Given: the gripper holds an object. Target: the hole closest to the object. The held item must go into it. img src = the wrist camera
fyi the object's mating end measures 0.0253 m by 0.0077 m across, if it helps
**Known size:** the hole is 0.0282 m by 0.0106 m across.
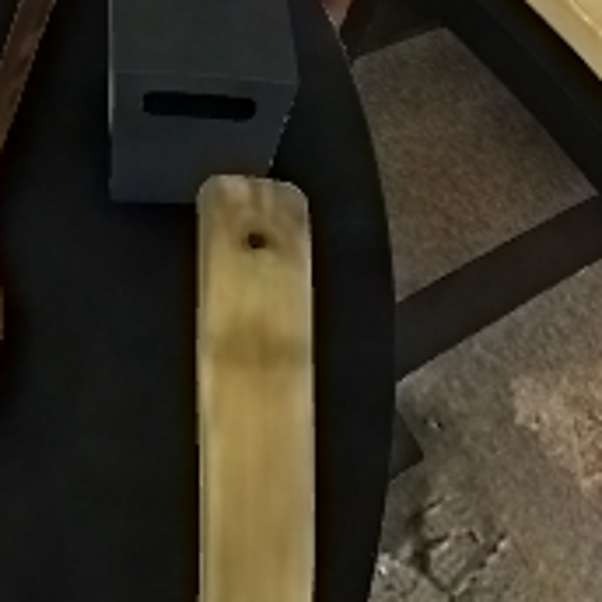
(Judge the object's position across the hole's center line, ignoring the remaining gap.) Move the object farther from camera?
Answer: Yes

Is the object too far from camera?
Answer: No

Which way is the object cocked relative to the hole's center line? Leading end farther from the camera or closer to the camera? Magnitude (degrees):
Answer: Farther, 4 deg

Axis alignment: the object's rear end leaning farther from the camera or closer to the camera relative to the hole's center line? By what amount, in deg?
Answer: Closer, 4 deg

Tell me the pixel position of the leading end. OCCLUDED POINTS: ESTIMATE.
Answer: [252, 182]

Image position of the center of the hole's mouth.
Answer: [199, 105]

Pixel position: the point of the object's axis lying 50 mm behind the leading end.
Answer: [261, 371]

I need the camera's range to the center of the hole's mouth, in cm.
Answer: 22.7 cm

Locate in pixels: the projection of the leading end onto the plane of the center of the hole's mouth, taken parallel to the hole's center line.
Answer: [244, 91]
